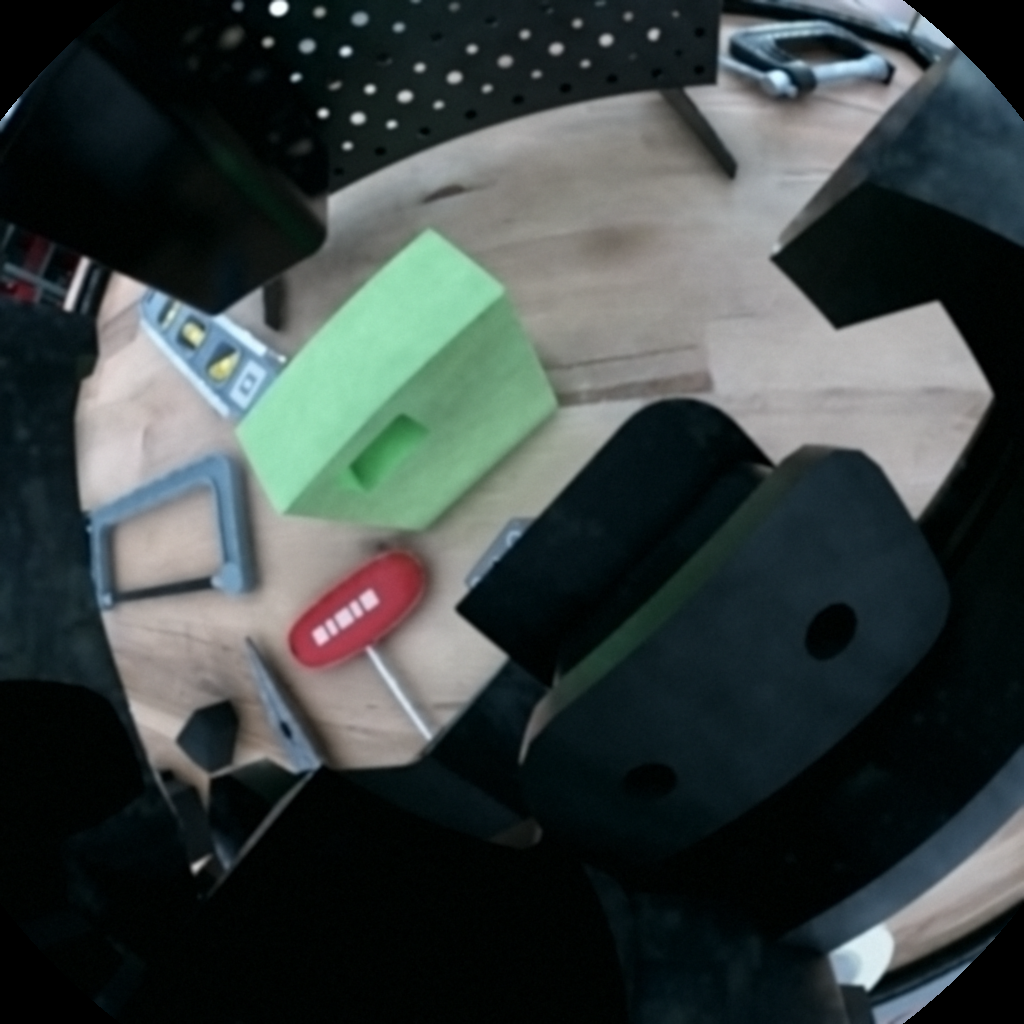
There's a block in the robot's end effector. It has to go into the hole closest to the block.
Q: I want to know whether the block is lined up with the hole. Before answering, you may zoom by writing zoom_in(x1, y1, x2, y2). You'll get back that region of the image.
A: zoom_in(210, 350, 580, 720)
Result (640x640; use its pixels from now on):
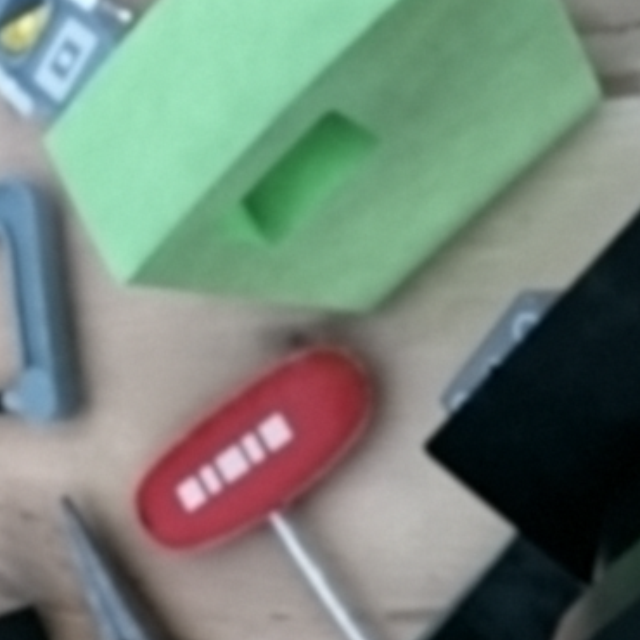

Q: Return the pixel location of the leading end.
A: (509, 341)

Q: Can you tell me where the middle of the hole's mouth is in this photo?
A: (299, 183)

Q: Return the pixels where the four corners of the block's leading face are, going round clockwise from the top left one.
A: (520, 285), (582, 283), (499, 386), (433, 400)

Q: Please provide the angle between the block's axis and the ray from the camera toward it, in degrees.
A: 69

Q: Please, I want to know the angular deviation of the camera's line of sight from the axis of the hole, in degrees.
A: 62

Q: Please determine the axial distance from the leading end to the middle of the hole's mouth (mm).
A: 36.8

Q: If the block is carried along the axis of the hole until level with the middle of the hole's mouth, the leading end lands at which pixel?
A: (373, 174)

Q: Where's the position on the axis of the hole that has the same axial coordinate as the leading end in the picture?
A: (444, 372)

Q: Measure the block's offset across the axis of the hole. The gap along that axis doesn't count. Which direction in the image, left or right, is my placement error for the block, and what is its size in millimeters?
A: Right, 10.2 mm

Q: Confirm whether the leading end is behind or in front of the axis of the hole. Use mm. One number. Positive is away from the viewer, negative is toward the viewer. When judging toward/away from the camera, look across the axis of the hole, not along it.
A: 13.9

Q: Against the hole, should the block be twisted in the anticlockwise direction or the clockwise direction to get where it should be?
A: clockwise

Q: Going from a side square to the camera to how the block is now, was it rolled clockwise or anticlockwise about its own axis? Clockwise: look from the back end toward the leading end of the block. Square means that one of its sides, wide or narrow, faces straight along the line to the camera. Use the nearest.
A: anticlockwise

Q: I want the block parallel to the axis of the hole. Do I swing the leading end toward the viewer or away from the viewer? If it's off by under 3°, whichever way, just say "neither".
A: toward

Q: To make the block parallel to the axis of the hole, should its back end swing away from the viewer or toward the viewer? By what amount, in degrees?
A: 12° away
